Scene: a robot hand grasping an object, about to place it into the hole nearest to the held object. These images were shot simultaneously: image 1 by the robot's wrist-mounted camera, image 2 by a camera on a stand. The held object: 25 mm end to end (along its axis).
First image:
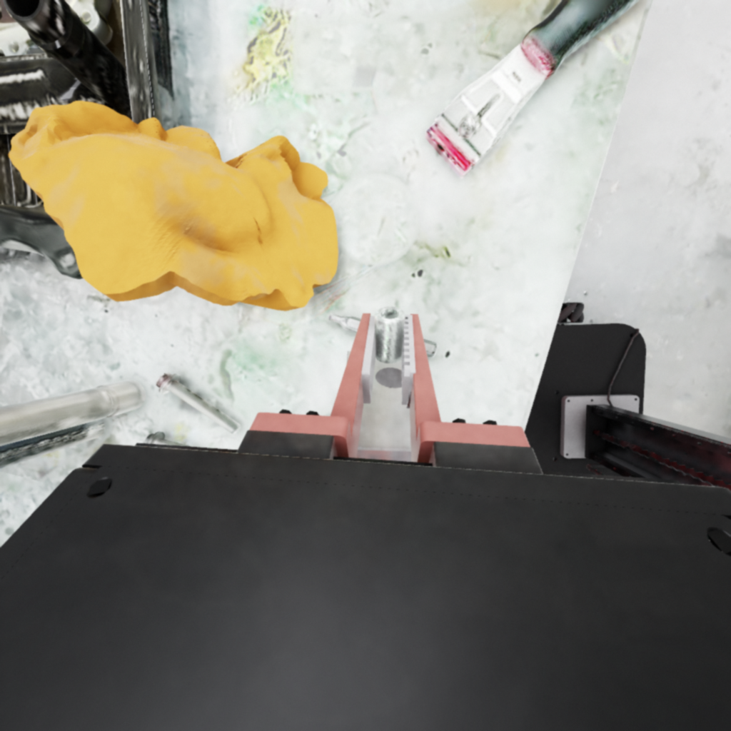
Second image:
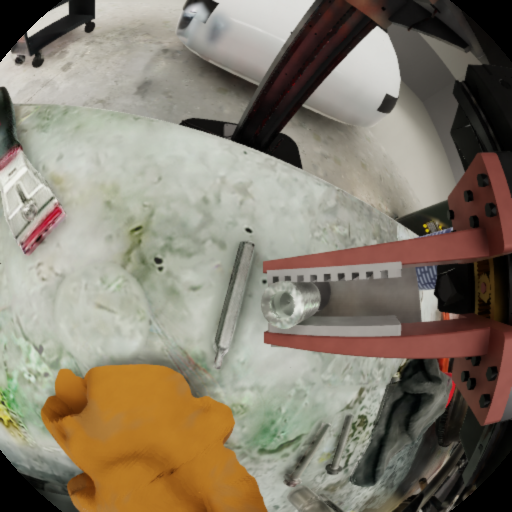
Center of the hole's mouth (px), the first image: (392, 377)
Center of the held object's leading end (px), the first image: (388, 355)
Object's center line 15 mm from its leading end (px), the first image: (389, 332)
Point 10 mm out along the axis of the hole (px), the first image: (394, 363)
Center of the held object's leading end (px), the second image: (305, 298)
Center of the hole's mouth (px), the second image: (313, 291)
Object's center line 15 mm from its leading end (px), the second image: (293, 302)
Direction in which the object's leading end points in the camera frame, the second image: [0.46, 0.11, 0.88]
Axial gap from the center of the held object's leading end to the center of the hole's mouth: 16.4 mm
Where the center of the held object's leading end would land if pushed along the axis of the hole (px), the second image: (318, 299)
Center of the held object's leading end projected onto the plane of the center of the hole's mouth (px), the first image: (385, 380)

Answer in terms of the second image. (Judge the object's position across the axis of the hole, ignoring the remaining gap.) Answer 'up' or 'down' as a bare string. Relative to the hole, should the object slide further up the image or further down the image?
up

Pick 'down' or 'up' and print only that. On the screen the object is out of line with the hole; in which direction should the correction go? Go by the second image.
up

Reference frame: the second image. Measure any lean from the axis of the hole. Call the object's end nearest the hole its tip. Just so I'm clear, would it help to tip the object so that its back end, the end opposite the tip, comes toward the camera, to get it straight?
No

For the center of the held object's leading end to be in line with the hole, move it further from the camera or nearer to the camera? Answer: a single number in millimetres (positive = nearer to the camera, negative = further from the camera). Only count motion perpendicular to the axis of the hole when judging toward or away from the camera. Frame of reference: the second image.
-3.0

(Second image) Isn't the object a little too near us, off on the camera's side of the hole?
Yes

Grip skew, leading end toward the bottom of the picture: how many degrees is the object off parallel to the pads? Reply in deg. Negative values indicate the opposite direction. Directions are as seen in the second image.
0

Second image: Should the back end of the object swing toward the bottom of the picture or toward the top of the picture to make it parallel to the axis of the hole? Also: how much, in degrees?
5 degrees up

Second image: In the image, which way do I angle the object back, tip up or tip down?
Tip down

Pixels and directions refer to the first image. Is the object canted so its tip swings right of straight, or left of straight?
Right
